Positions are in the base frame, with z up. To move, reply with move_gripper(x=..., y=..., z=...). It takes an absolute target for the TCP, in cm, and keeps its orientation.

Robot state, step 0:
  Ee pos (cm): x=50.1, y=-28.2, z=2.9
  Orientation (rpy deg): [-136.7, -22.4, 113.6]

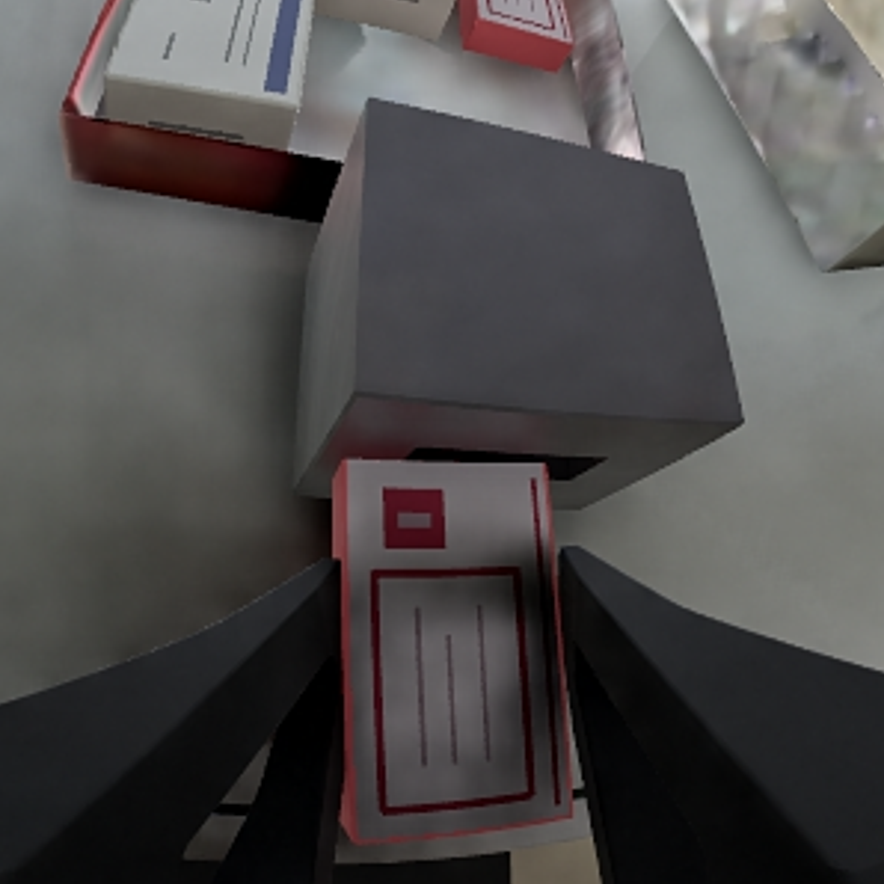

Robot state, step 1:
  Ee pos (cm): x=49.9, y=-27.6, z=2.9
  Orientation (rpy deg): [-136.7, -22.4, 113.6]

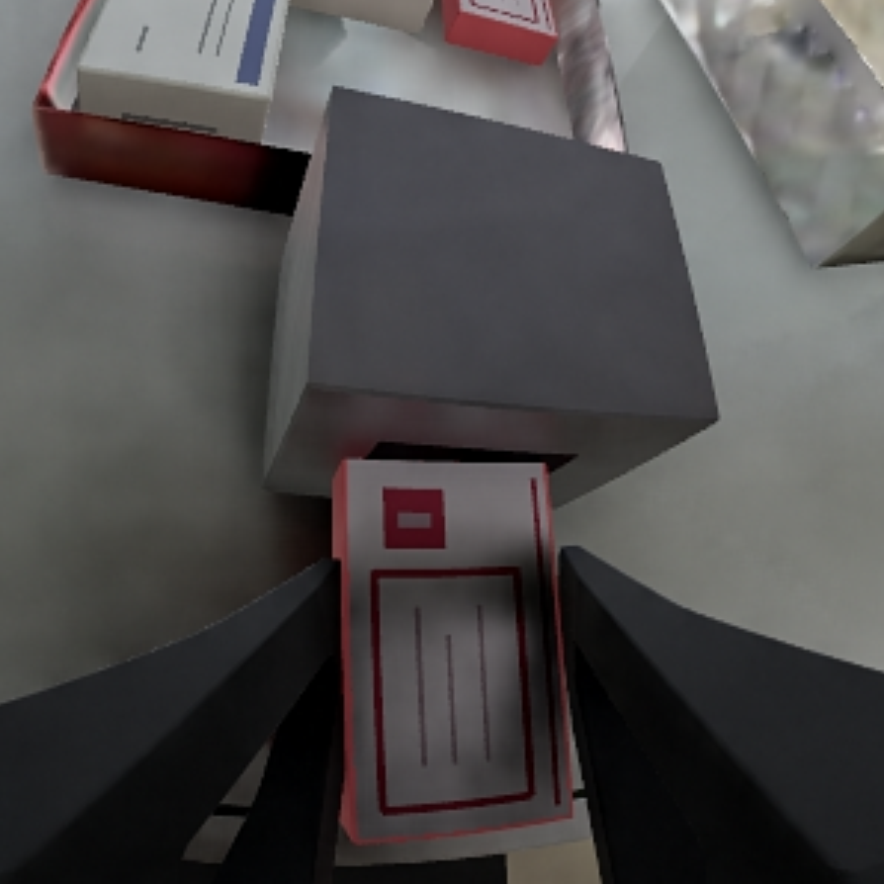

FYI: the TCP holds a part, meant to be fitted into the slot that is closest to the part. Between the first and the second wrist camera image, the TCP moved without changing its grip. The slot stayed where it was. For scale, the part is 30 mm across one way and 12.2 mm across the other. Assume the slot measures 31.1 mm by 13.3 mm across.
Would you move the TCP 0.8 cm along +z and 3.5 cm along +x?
move_gripper(x=53.4, y=-27.6, z=3.7)

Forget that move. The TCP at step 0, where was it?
x=50.1, y=-28.2, z=2.9

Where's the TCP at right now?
x=49.9, y=-27.6, z=2.9
